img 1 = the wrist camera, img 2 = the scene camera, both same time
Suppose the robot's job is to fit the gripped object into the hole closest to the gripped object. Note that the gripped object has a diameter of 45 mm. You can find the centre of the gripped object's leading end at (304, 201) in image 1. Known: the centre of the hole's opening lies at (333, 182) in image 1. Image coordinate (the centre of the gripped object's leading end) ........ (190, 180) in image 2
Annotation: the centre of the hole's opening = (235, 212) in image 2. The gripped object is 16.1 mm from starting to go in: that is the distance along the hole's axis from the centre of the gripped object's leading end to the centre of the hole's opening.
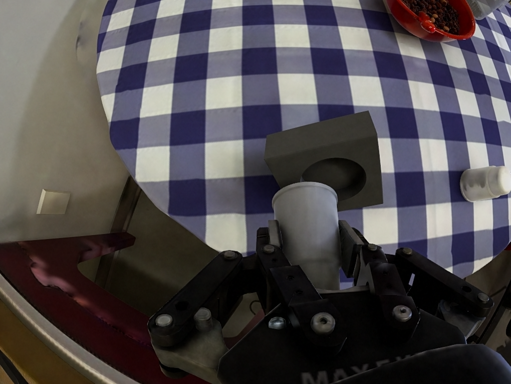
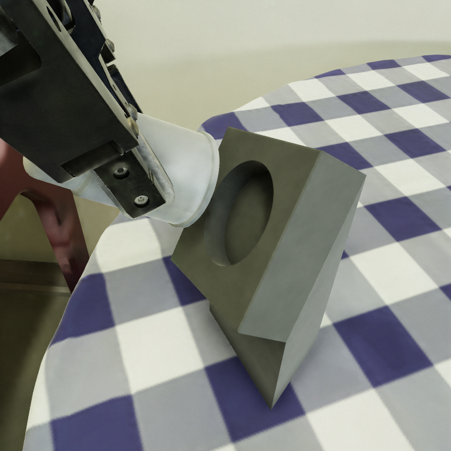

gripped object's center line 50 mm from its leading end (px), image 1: (310, 272)
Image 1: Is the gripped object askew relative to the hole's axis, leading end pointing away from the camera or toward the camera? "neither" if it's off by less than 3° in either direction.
toward
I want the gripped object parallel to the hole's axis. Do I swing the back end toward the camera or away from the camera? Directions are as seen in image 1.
toward
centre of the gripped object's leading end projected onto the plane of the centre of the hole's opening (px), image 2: (218, 191)
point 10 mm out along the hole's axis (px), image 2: (217, 205)
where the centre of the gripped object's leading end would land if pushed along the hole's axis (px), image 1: (304, 183)
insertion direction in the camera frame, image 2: [0.79, 0.29, 0.53]
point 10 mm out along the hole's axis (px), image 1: (334, 193)
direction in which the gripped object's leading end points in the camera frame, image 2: [0.80, 0.20, 0.57]
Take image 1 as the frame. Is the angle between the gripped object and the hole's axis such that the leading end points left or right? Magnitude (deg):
left, 4°
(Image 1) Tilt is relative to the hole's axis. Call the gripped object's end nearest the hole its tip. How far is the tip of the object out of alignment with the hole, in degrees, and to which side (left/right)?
4 degrees, left
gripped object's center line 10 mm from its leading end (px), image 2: (171, 174)
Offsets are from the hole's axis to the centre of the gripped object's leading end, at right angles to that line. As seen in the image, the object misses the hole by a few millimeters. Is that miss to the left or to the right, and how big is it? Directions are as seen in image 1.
To the left, 21.1 mm
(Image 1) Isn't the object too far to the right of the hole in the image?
No
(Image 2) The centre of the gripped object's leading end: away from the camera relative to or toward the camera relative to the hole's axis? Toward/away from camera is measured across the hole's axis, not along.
away
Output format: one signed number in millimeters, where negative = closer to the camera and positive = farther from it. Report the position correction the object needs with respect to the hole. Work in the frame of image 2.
-20.3
